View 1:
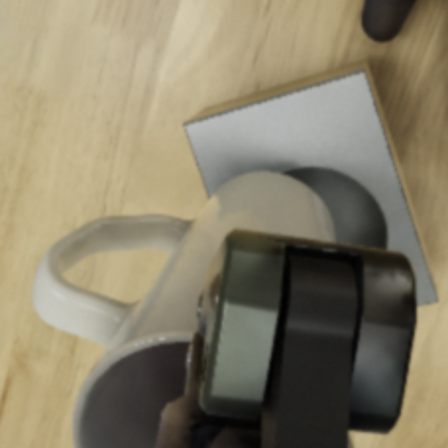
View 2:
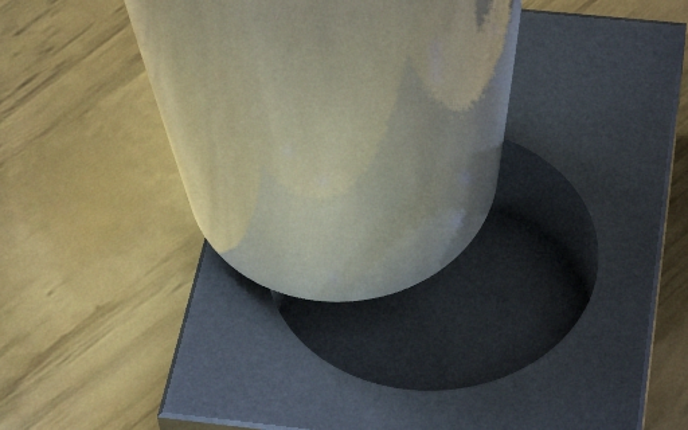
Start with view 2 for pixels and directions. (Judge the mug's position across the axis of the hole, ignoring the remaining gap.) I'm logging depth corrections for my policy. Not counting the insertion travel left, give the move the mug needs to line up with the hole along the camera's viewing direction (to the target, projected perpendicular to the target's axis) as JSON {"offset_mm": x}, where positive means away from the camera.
{"offset_mm": -15.5}
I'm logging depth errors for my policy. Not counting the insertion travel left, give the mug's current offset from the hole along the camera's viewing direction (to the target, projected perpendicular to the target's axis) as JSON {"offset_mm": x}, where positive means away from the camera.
{"offset_mm": 15.5}
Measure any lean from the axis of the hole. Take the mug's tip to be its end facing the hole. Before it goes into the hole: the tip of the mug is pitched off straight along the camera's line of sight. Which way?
Away from the lens
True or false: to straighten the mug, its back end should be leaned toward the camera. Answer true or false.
false
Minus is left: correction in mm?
18.5 mm
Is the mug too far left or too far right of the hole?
left
